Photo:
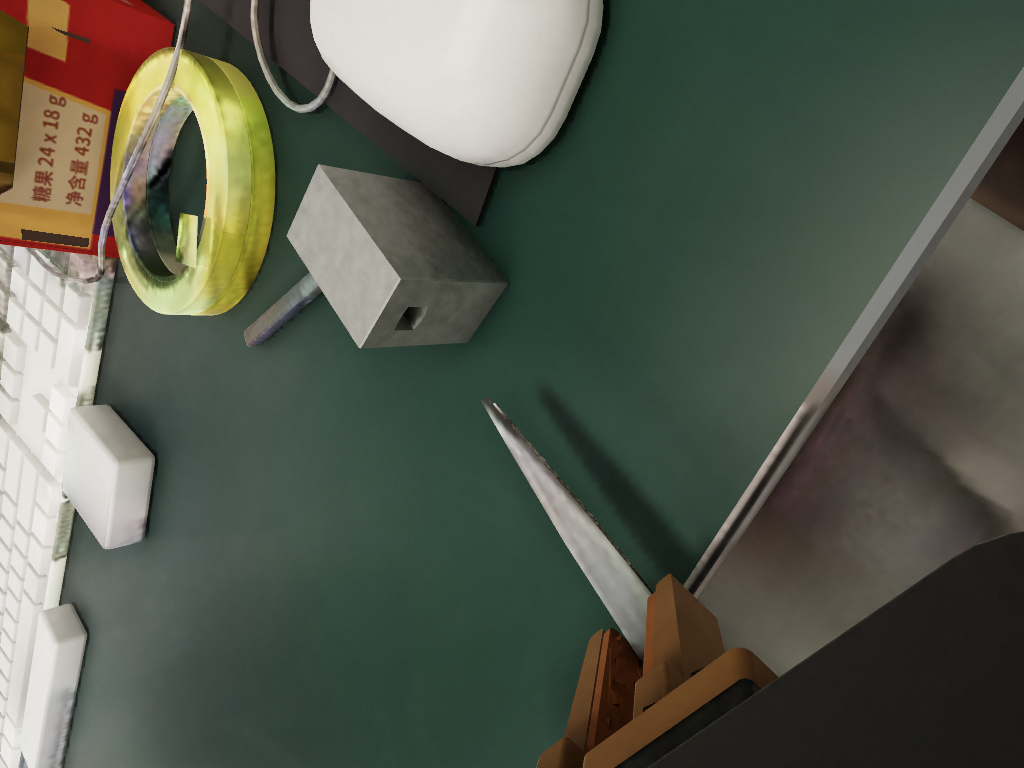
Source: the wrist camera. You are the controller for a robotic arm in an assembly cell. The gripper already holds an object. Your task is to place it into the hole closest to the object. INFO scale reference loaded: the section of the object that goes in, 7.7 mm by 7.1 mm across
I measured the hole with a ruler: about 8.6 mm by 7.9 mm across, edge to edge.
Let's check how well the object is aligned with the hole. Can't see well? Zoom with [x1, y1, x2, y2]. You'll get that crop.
[330, 260, 570, 500]
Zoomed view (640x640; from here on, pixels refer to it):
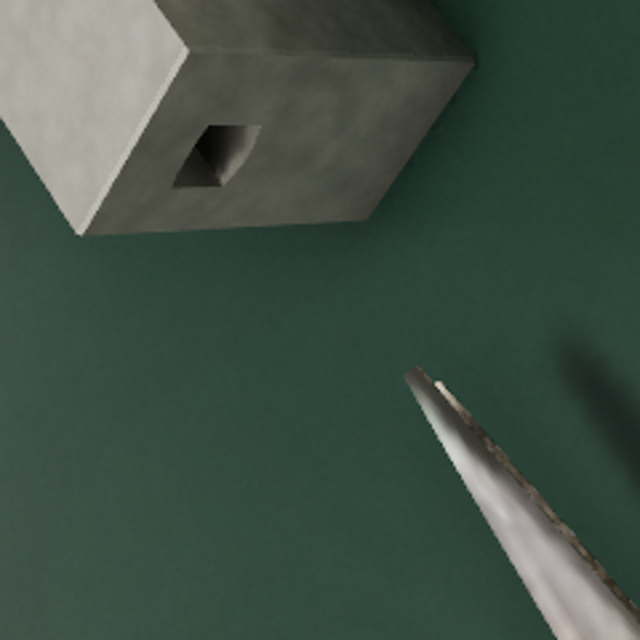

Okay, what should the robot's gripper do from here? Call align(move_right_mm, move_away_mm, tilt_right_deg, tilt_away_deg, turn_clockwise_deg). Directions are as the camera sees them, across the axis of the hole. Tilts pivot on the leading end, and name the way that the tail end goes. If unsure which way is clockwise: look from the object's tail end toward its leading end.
align(-3.7, -2.1, 0, 1, -28)
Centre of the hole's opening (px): (218, 156)
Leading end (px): (423, 379)
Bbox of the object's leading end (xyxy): [402, 364, 444, 393]
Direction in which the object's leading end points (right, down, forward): [-0.55, -0.73, 0.41]
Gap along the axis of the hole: 31.5 mm
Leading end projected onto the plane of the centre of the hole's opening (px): (254, 144)
